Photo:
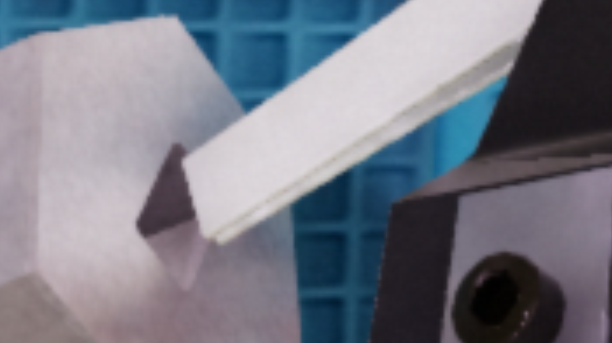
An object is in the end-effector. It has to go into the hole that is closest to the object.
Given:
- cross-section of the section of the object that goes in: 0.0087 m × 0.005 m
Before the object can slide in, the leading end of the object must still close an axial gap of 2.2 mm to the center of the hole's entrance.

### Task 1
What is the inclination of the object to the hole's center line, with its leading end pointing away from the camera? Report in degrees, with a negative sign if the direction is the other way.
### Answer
-5.5
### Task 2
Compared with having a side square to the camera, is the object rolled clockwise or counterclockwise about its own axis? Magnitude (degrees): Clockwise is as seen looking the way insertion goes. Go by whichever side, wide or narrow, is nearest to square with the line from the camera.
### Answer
33.3° clockwise
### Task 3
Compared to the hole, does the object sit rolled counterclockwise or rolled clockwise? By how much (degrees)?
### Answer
32.9° counterclockwise
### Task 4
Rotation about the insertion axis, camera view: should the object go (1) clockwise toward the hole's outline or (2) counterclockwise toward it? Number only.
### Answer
1
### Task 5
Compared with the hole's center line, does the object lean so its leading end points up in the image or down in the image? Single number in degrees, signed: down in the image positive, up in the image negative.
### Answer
10.4
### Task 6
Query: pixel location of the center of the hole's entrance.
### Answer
(181, 213)
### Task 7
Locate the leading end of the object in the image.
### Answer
(202, 201)
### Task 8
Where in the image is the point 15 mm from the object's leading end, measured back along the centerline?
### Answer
(357, 100)
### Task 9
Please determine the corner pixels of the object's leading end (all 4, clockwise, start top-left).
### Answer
(180, 156), (203, 166), (225, 246), (202, 237)
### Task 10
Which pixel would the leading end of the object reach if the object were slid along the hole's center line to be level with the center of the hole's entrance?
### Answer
(180, 210)
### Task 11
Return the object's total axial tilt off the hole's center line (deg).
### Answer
11.8
